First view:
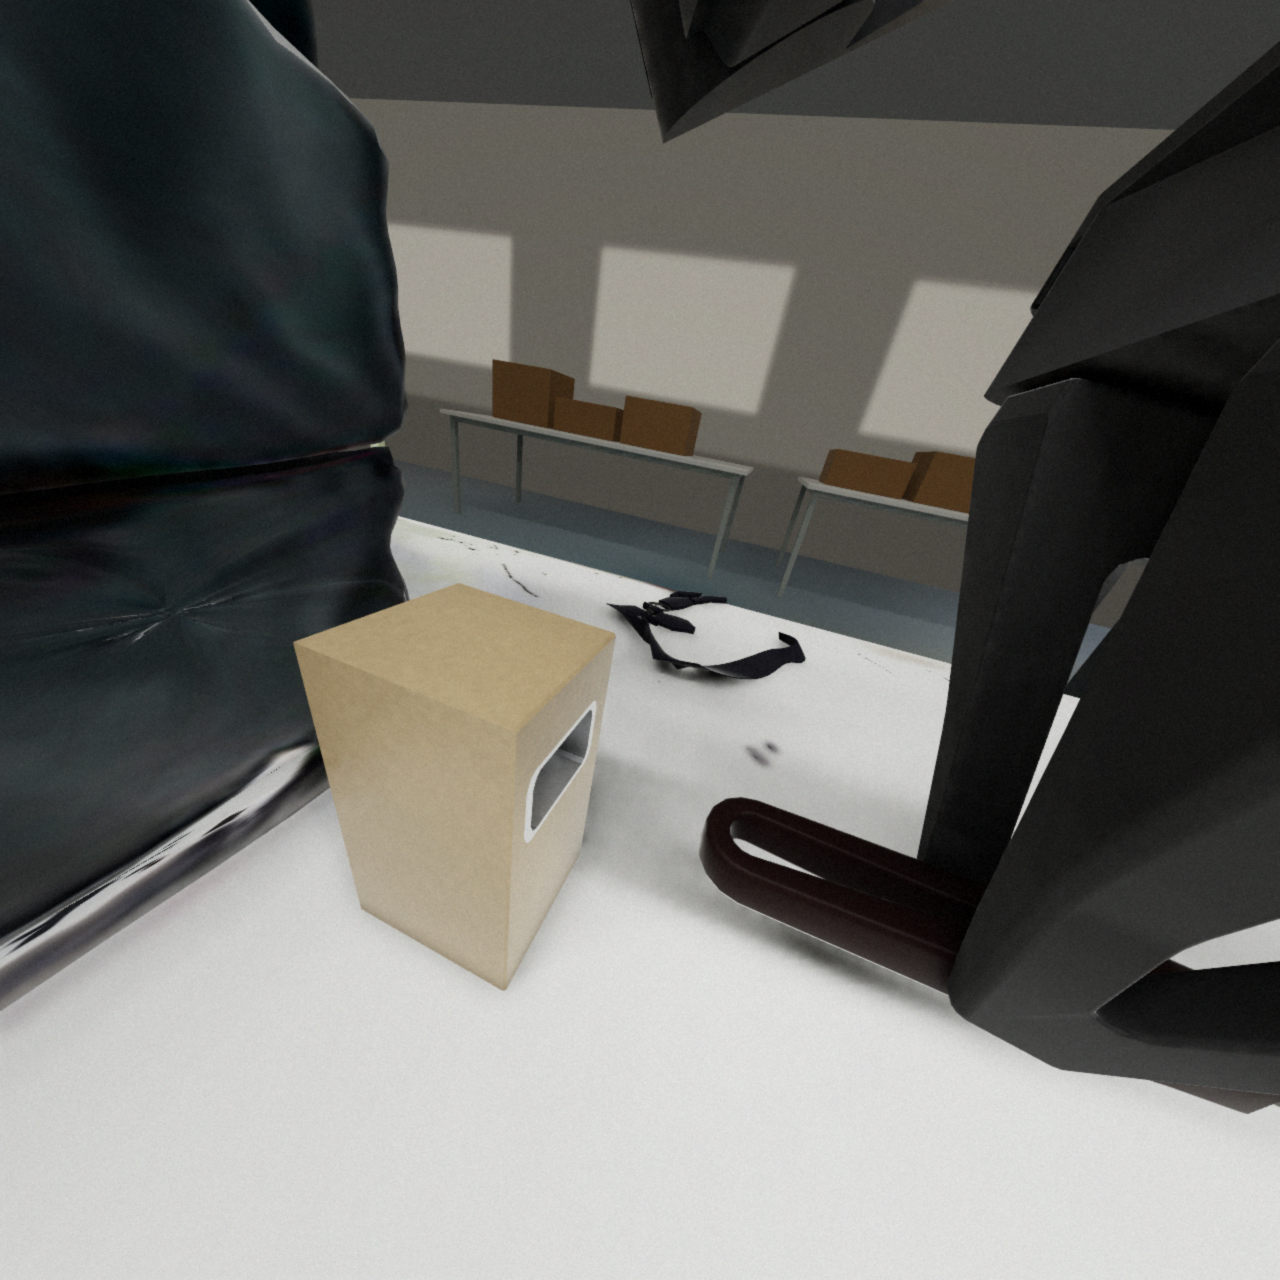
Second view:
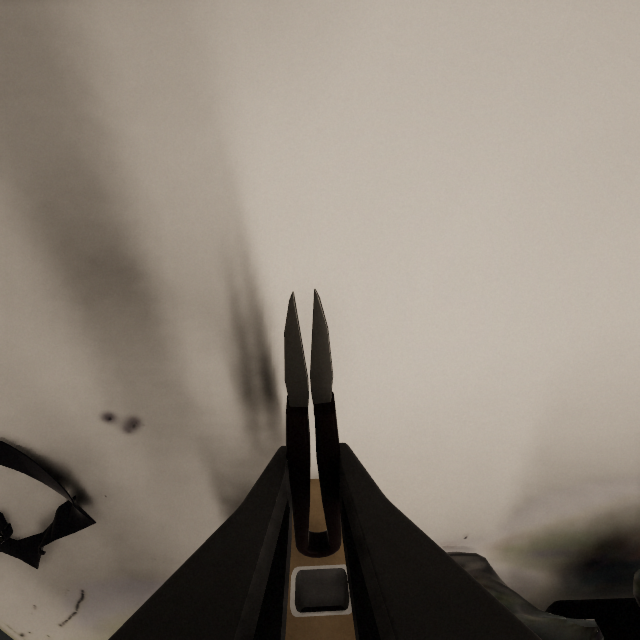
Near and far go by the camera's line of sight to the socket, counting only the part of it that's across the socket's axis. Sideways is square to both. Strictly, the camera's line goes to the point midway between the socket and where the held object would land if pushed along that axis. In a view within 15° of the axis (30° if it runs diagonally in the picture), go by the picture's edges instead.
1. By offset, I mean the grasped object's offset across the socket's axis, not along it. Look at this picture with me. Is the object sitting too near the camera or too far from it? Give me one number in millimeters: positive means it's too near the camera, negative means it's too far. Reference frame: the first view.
-1.7 mm

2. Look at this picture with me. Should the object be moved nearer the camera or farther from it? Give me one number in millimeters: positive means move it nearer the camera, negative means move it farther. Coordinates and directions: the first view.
+1.7 mm

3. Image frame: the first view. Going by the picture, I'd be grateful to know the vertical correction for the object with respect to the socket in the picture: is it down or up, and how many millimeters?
Up, 1.0 mm
